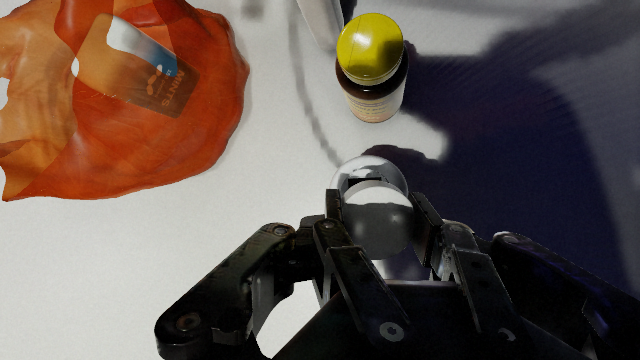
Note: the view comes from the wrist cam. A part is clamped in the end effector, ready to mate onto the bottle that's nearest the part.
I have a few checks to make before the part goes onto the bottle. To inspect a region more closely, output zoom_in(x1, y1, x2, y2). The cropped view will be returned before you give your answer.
zoom_in(320, 150, 460, 290)
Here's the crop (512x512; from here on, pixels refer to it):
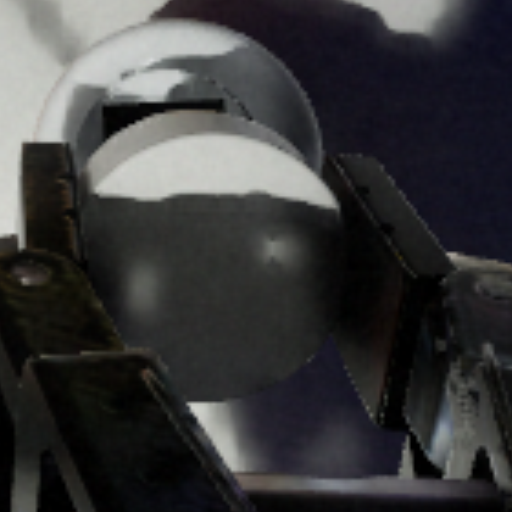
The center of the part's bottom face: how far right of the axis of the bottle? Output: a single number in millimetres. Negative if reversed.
4.9
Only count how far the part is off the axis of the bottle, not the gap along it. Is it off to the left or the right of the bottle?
right
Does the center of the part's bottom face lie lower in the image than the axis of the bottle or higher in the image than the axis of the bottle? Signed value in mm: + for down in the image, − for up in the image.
9.5
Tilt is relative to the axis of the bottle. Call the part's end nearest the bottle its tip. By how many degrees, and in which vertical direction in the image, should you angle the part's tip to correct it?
18° down
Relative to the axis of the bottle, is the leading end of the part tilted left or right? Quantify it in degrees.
left, 11°
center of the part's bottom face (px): [187, 227]
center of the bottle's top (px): [165, 162]
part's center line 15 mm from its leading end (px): [205, 269]
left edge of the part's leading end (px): [64, 235]
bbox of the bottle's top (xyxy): [73, 70, 260, 255]
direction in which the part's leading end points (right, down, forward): [0.00, -0.27, 0.96]
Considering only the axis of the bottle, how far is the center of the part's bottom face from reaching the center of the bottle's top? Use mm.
Can't tell exactly when looking along the axis: roughly 23 to 44 mm. A side view would help.
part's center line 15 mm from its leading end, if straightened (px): [182, 234]
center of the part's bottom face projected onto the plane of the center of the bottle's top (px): [194, 218]
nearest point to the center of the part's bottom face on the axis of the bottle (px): [153, 162]
